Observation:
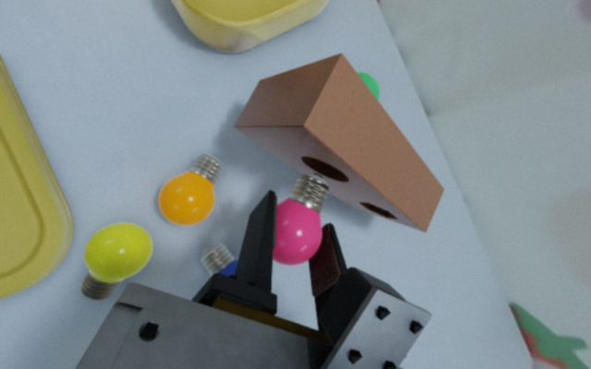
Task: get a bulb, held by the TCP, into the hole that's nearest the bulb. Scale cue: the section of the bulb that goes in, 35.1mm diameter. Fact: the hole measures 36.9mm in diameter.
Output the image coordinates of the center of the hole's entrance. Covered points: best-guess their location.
[324, 169]
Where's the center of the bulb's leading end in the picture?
[318, 174]
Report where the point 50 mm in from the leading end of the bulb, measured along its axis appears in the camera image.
[287, 238]
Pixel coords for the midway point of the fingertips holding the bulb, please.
[292, 220]
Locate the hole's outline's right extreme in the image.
[348, 181]
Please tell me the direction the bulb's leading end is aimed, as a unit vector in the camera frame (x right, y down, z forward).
[0.44, -0.89, 0.11]
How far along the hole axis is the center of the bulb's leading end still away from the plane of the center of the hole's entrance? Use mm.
4.2 mm
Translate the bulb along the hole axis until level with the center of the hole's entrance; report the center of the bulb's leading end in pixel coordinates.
[321, 169]
